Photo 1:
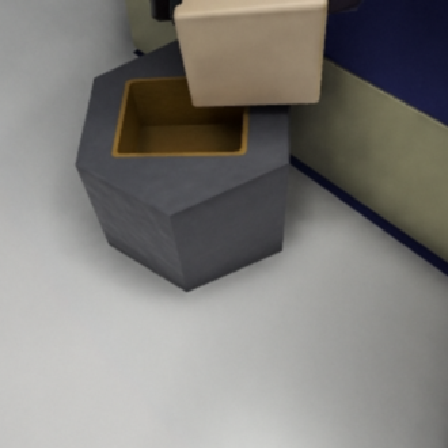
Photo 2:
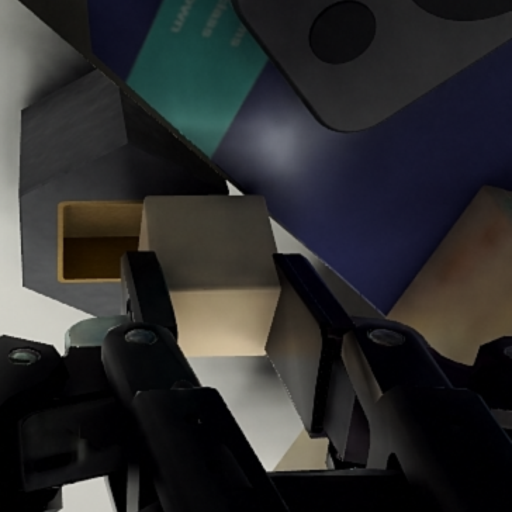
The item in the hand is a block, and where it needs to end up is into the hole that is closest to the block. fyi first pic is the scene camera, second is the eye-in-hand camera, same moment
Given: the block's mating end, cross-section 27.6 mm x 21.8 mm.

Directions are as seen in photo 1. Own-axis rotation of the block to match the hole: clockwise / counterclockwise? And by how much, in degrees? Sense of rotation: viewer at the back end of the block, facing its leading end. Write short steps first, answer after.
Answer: Across its leading end, its midline runs from (196, 70) to (319, 64)
Matched to the hole, that would run from (196, 71) to (319, 64)
So it's rolled about 0°
Answer: 0°
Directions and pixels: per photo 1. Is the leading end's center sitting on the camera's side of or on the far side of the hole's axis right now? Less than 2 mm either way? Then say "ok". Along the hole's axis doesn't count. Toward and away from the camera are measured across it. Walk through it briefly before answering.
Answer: Photo 1: leading end at (256, 67), hole at (181, 114)
Photo 2: leading end at (197, 229), hole at (121, 242)
Let g be the gap along the axis, d the offset away from photo 1's camera, and s the offset to the right in photo 1
s ≈ 17.6 mm
In photo 1 it looks 7.2 mm out along the axis: 0.67 g + 0.74 d - 0.07 s = 7.2
In photo 2 it looks -0.7 mm out along the axis: 0.62 g - 0.79 d + 0.02 s = -0.7
Solving: g = 6.0 mm, d = 6.0 mm
Answer: far side
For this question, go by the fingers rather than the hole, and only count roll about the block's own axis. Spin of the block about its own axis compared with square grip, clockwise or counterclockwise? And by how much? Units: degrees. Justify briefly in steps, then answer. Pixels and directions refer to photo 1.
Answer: Across its leading end, its midline runs from (196, 70) to (319, 64)
Square in the fingers, that would run from (196, 71) to (319, 63)
So it's rolled about 1° clockwise
Answer: clockwise, 1°
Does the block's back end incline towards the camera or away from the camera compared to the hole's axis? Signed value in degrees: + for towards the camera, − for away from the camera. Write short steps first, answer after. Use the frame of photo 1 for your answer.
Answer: If it were straight, the block would be seen about 45° from end-on
It's seen about 39° from end-on
Its back end leans 45 - 39 = 6° towards the camera, so its leading end points away from the camera
Answer: +6
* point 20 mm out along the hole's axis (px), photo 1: (172, 51)
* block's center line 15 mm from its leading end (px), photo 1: (256, 19)
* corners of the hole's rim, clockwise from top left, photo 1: (129, 82), (246, 75), (241, 151), (116, 153)
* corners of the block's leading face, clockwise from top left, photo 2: (143, 194), (264, 192), (247, 262), (136, 263)
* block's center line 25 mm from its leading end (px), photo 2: (214, 310)
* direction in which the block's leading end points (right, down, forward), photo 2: [-0.03, -0.72, 0.70]
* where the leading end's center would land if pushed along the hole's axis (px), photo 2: (193, 214)
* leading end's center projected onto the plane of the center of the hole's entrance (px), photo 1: (256, 85)
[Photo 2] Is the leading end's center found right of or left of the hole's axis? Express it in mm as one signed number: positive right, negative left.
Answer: +18.1
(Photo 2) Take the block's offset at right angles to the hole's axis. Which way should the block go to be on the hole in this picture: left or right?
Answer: left
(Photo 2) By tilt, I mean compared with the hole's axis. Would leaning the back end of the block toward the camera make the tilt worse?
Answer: No
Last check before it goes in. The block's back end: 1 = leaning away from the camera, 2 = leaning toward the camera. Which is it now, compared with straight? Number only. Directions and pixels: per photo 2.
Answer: 1
